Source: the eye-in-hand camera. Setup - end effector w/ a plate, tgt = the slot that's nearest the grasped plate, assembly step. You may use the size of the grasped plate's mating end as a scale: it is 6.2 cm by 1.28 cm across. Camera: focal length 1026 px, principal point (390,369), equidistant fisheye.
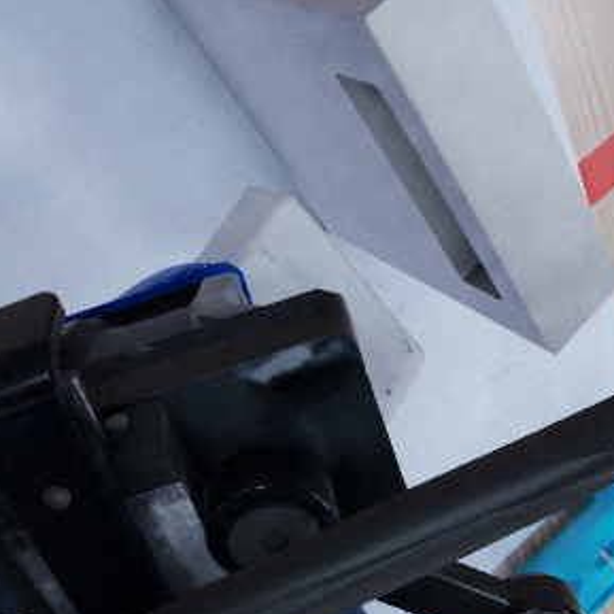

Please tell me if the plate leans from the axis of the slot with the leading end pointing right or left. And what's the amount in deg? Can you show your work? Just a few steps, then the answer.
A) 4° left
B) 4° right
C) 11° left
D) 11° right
Leading end at (348,273)
10 mm back along its center line: (324,310)
If it were straight, that would be at (316,306)
The difference has a component of 8.8 px right
At about 4.69 px/mm, that's 8.8 / 4.69 = 1.9 mm
Its rear end leans asin(1.9 / 10) = 11° that way, so its leading end points left
Answer: C
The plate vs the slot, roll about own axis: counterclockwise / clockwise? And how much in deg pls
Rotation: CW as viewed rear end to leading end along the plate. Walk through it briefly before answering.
Across its leading end, its midline runs from (272,183) to (412,349)
Matched to the slot, that would run from (270,183) to (414,350)
So it's rolled about 1° clockwise
Answer: 1° clockwise
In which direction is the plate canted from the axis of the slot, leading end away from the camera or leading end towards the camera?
away
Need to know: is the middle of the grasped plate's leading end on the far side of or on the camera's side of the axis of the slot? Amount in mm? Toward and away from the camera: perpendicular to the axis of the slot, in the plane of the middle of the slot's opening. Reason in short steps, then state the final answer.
Leading end at (348,273), slot at (424,194)
Gap along the axis ≈ 21.1 mm
Pushed straight in, it lands at (415,207)
Its miss has a component of 16.1 px away from the camera
Scale that way ≈ 1.42 px/mm
Offset = 16.1 / 1.42 = 11.3 mm
Answer: 11.3 mm to the far side
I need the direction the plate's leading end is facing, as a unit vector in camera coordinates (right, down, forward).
[0.51, -0.82, 0.27]
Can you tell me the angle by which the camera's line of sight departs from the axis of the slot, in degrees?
72
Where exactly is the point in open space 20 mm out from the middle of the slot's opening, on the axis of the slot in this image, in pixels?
(359,259)
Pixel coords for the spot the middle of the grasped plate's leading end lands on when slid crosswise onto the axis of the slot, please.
(355,263)
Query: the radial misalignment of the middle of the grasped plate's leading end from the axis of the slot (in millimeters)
11.4
